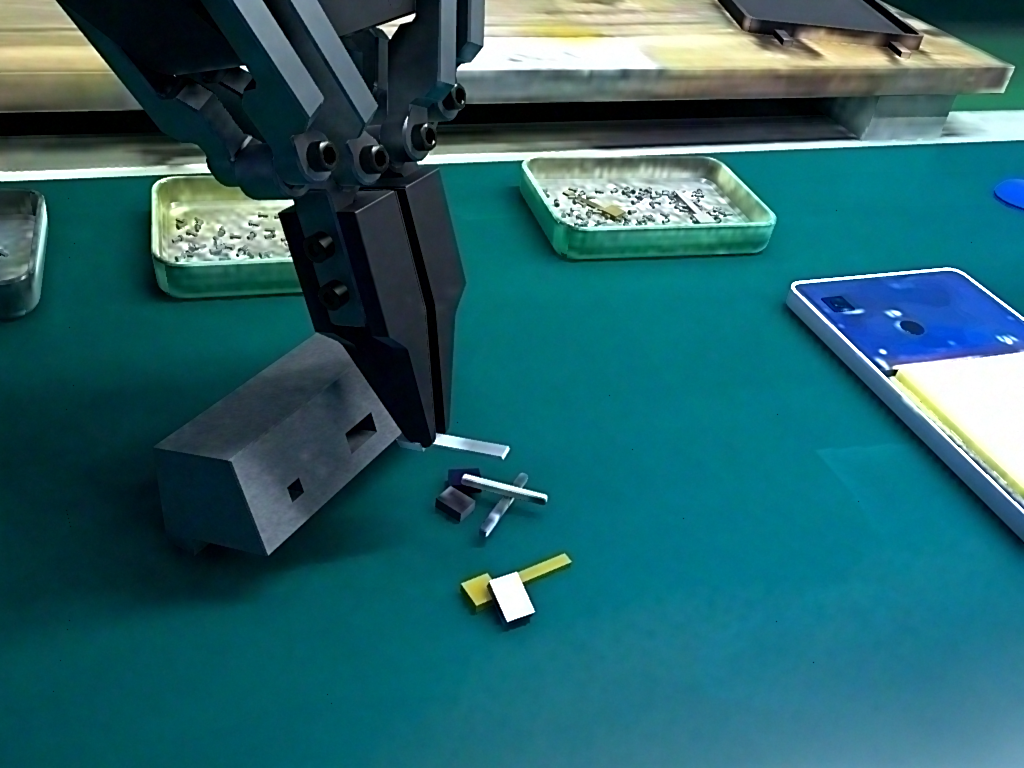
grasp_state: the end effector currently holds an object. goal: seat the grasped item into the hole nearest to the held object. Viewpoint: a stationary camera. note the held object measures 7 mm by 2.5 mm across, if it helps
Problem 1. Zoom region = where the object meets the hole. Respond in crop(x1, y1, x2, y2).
crop(290, 330, 550, 590)
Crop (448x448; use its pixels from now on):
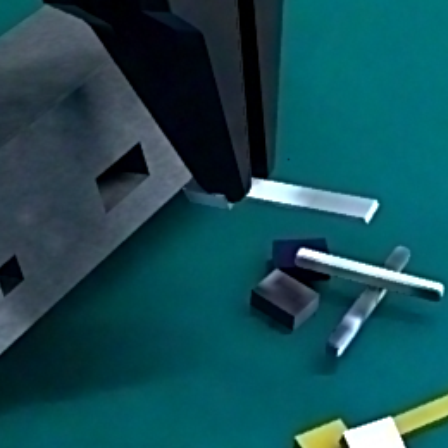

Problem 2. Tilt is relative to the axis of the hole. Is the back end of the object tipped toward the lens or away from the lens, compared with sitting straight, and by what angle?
Toward the lens, 3°

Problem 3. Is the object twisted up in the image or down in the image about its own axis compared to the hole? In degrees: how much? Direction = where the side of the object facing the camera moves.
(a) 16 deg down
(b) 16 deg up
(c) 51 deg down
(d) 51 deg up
a

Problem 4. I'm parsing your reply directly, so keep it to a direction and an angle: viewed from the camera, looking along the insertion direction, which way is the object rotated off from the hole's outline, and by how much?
counterclockwise 16°

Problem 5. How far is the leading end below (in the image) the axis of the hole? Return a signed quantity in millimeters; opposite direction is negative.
-1.5

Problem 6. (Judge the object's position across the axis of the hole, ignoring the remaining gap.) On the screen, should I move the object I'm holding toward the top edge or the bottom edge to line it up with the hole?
bottom

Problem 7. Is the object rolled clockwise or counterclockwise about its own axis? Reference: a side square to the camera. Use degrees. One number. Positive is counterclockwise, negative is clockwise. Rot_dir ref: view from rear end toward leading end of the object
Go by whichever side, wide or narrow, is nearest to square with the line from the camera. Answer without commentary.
-36

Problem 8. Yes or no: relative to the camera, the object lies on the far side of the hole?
Yes

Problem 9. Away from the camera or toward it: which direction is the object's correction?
Toward the camera.

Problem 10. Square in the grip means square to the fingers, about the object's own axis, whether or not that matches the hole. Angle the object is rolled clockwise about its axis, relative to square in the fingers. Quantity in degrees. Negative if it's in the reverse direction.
-16
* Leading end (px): (200, 176)
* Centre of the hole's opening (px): (123, 177)
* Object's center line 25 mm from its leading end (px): (350, 204)
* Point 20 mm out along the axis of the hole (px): (240, 193)
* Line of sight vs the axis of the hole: 50 deg
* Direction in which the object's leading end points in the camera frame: [-0.82, -0.11, 0.56]
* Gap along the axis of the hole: 12.0 mm
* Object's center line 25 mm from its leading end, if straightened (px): (357, 197)
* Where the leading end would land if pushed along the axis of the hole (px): (131, 167)
